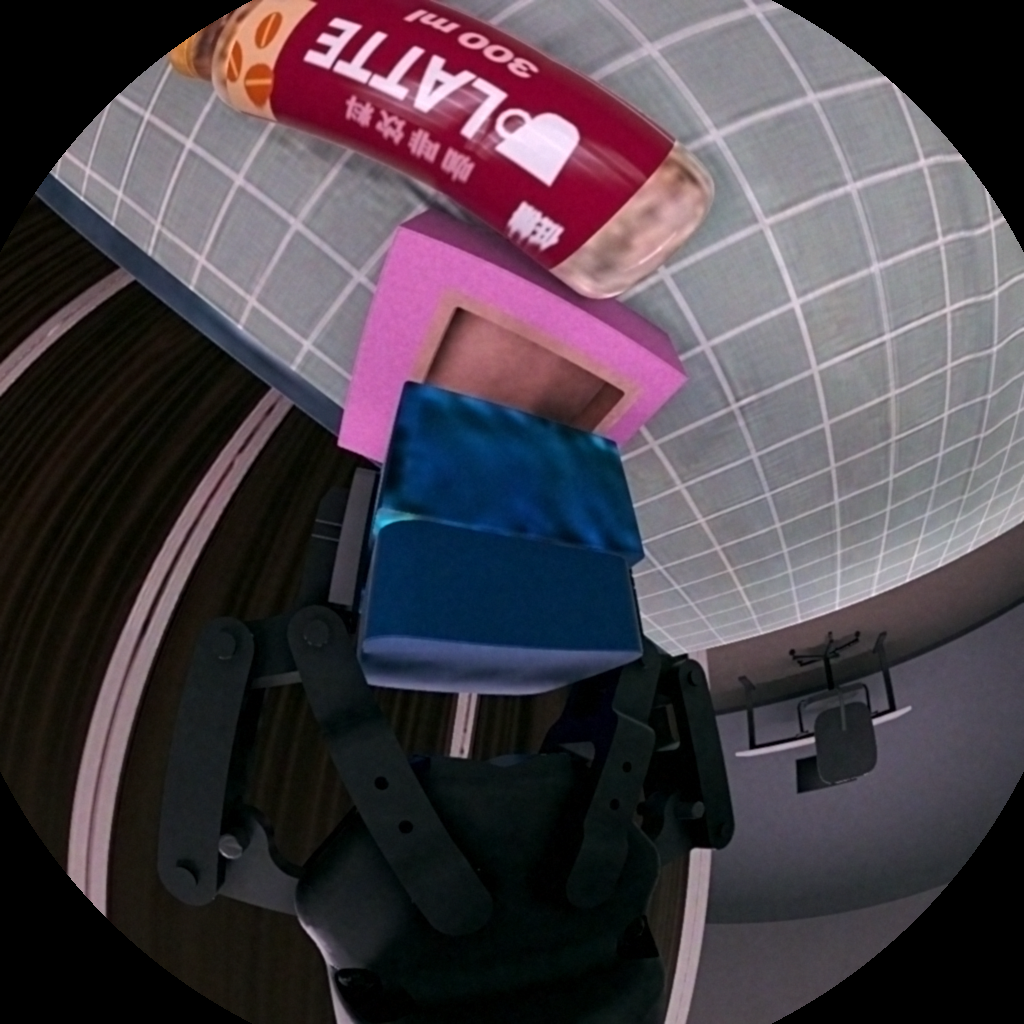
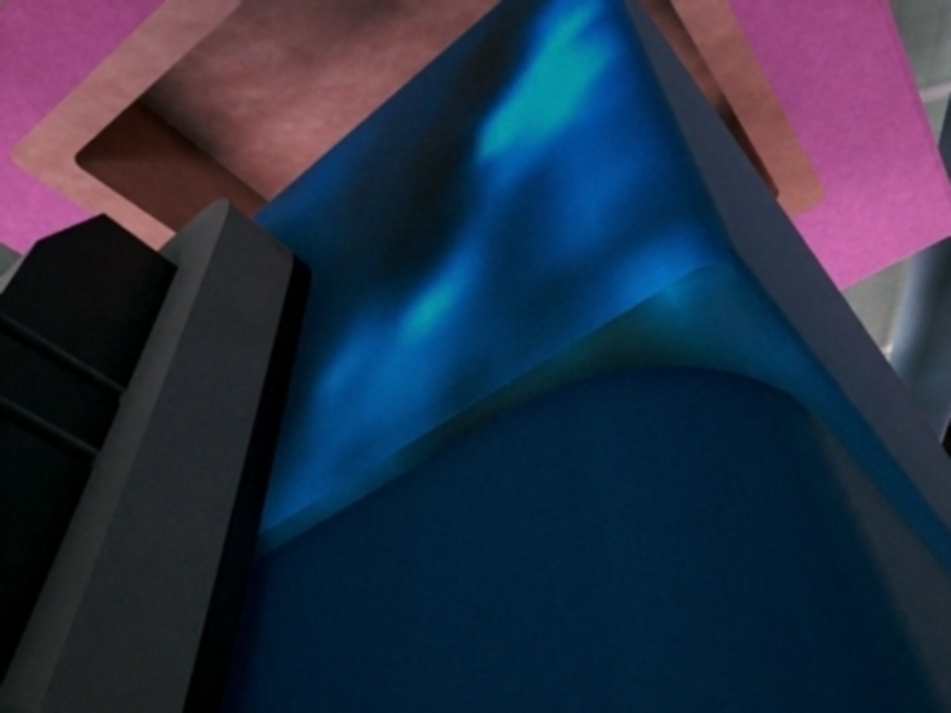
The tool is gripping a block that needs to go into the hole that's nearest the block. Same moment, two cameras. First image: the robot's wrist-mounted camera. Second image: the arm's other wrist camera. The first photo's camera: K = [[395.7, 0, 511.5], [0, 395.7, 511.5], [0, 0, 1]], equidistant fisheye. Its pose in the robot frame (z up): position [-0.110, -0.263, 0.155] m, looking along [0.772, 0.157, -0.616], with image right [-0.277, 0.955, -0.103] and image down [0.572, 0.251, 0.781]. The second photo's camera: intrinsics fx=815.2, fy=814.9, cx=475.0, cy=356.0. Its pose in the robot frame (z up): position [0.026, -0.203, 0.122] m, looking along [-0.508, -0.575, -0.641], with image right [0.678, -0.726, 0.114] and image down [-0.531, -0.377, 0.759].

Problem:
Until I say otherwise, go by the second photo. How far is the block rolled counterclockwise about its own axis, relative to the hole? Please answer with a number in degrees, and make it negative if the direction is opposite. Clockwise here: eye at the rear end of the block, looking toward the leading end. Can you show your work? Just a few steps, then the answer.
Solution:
Across its leading end, its midline runs from (309, 512) to (791, 220)
Matched to the hole, that would run from (298, 505) to (800, 234)
So it's rolled about 3° counterclockwise
So: 3

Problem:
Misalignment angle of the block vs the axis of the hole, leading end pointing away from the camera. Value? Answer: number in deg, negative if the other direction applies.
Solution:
8

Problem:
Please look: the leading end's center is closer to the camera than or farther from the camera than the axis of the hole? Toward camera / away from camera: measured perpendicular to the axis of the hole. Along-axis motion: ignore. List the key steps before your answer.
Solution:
The second photo: leading end at (512, 389), hole at (455, 179)
The first photo: leading end at (481, 479), hole at (502, 414)
Let g be the gap along the axis, d the offset away from the second photo's camera, and s the offset to the right in the second photo
s ≈ 2.5 mm
In the second photo it looks 22.1 mm out along the axis: 0.61 g + 0.79 d - 0.01 s = 22.1
In the first photo it looks 21.6 mm out along the axis: 0.62 g - 0.57 d + 0.54 s = 21.6
Solving: g = 34.2 mm, d = 1.6 mm
So: Farther

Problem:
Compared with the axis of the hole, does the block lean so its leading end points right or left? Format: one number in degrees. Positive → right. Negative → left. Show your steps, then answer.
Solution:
Leading end at (512, 389)
30 mm back along its center line: (534, 661)
If it were straight, that would be at (566, 680)
The difference has a component of 28.6 px left
At about 12.66 px/mm, that's 28.6 / 12.66 = 2.3 mm
Its rear end leans asin(2.3 / 30) = 4° that way, so its leading end points right
So: 4

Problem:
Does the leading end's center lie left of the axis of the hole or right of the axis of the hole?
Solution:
Right

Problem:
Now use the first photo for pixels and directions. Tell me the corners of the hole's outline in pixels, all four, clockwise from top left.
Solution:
(455, 305), (626, 392), (536, 494), (399, 437)

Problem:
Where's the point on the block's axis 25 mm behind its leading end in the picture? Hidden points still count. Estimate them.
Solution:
(480, 548)

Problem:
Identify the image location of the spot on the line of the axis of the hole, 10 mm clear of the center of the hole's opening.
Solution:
(499, 431)

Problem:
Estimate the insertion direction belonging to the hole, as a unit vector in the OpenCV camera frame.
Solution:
[0.10, -0.78, 0.62]

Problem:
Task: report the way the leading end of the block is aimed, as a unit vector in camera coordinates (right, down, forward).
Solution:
[-0.04, -0.83, 0.56]

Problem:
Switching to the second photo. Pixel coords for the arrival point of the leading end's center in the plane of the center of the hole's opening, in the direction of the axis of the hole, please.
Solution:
(475, 185)

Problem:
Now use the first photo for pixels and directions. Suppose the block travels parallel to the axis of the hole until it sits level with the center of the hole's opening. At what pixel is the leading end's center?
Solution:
(495, 414)

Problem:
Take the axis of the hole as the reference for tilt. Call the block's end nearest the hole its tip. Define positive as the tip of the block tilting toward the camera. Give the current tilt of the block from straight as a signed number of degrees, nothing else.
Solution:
3
